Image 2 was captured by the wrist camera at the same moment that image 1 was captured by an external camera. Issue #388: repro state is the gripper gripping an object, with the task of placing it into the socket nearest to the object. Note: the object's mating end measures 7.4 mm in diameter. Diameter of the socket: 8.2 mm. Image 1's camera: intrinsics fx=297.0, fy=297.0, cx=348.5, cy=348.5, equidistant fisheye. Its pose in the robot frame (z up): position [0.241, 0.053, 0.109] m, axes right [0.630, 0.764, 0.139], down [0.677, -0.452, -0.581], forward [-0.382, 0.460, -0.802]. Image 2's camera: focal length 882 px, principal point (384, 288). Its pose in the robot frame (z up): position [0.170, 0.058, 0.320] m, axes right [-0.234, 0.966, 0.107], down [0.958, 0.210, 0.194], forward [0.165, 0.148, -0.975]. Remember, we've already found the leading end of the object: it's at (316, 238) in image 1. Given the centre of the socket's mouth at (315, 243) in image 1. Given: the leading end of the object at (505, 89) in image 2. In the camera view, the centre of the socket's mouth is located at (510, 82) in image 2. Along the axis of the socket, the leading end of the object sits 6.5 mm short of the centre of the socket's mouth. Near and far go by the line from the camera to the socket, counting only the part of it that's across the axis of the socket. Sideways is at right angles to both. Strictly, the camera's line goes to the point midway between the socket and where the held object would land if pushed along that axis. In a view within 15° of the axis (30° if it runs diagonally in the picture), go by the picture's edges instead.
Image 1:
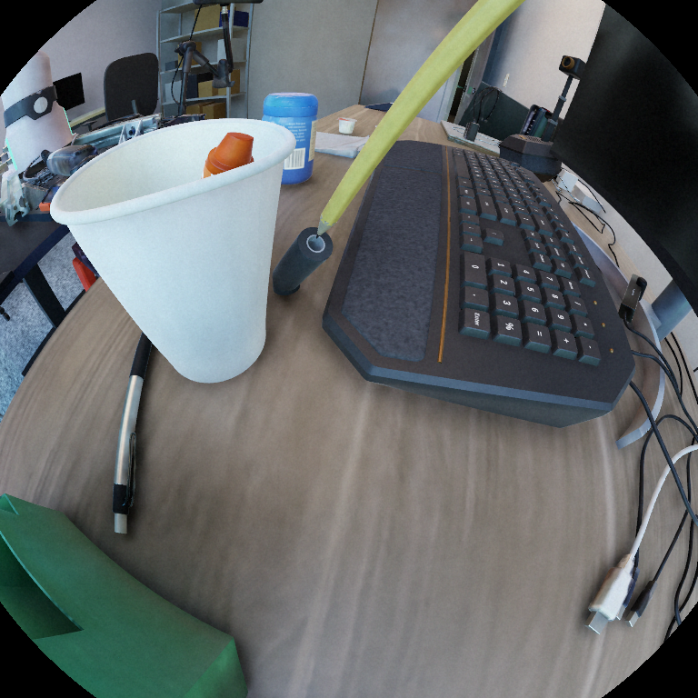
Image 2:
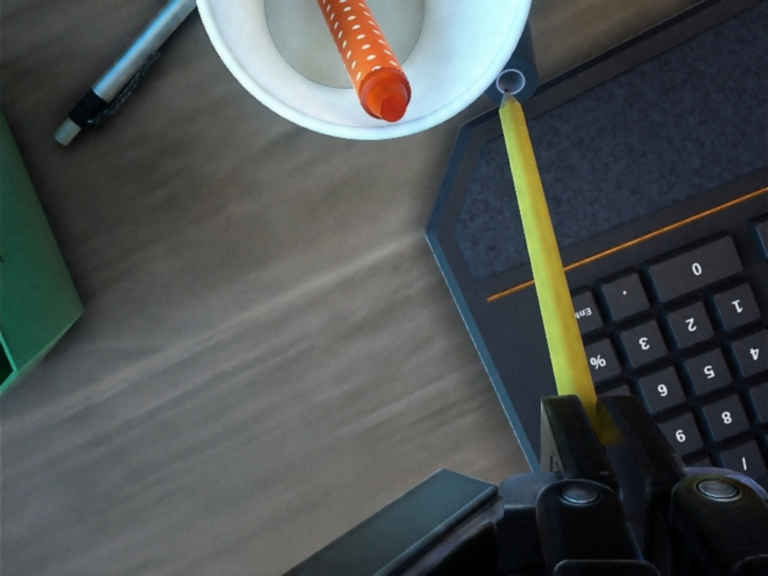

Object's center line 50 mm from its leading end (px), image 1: (364, 164)
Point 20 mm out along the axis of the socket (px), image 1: (333, 224)
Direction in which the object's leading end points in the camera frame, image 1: [-0.41, 0.21, 0.89]
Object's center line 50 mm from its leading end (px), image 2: (523, 165)
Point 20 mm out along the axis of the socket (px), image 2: (514, 115)
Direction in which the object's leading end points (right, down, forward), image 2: [0.01, -0.61, 0.80]
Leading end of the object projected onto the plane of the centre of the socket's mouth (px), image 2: (504, 78)
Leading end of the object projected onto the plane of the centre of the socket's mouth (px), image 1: (311, 243)
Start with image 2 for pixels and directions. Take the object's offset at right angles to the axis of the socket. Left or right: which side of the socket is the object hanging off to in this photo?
left
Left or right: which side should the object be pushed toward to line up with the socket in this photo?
right
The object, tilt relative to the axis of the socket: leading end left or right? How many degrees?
Left, 3°
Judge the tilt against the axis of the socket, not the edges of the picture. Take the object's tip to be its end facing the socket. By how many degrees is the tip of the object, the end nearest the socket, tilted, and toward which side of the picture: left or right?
3° to the left
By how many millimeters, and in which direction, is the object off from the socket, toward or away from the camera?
2 mm toward the camera
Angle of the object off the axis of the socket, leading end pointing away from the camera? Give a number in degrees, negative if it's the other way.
6
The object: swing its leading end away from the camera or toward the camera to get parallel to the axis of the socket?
Toward
